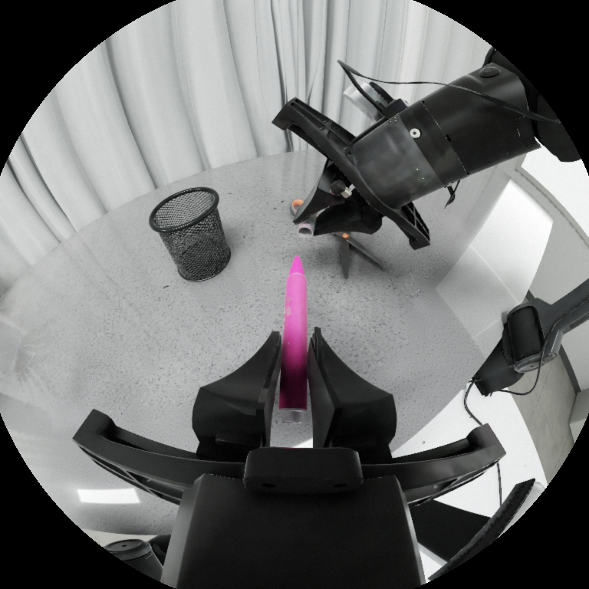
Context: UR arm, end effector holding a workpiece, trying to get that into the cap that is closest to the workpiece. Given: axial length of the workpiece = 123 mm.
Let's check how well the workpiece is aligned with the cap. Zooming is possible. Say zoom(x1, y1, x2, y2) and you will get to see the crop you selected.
zoom(240, 190, 340, 290)
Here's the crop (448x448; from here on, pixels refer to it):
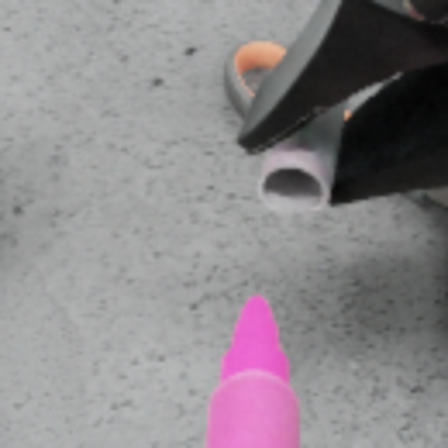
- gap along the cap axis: 33.8 mm
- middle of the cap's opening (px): (292, 190)
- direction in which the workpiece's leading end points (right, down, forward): [0.03, -0.80, 0.61]
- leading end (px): (256, 297)
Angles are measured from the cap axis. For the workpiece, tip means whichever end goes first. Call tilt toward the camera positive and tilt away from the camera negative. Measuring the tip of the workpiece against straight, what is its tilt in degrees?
-8°
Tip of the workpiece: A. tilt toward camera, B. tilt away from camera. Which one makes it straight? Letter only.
A
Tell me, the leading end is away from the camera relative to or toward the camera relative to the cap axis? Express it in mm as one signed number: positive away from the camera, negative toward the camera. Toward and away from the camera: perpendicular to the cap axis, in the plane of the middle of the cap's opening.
-4.0
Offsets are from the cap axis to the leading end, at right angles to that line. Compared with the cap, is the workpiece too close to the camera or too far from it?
Too close
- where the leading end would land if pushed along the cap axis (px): (285, 174)
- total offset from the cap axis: 4.5 mm
